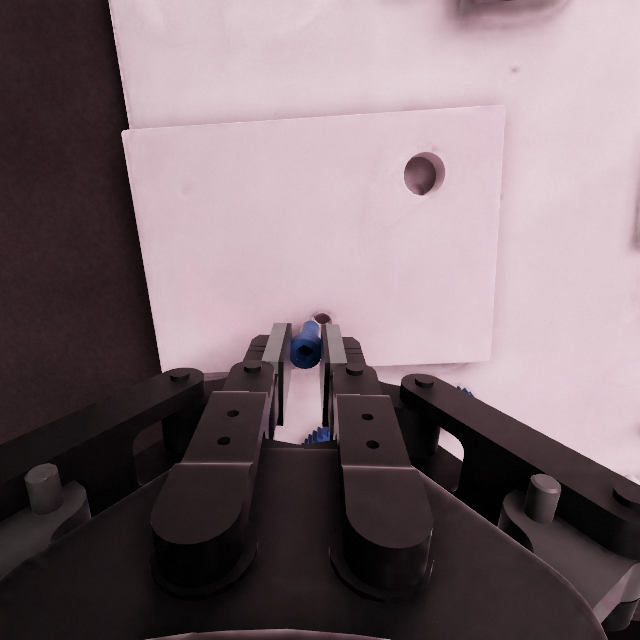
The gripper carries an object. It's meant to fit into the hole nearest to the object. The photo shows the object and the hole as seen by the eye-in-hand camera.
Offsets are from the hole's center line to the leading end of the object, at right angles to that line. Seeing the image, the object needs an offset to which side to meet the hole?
The right

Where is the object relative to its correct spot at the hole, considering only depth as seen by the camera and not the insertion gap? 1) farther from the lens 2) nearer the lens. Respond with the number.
1

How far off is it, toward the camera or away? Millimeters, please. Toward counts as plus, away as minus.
-1.9 mm

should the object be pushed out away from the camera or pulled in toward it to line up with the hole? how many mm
pulled in toward the camera, 1.9 mm

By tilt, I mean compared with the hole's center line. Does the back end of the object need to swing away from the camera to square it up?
No

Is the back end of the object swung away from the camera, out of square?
Yes

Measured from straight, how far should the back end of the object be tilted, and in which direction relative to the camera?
4°, toward the camera
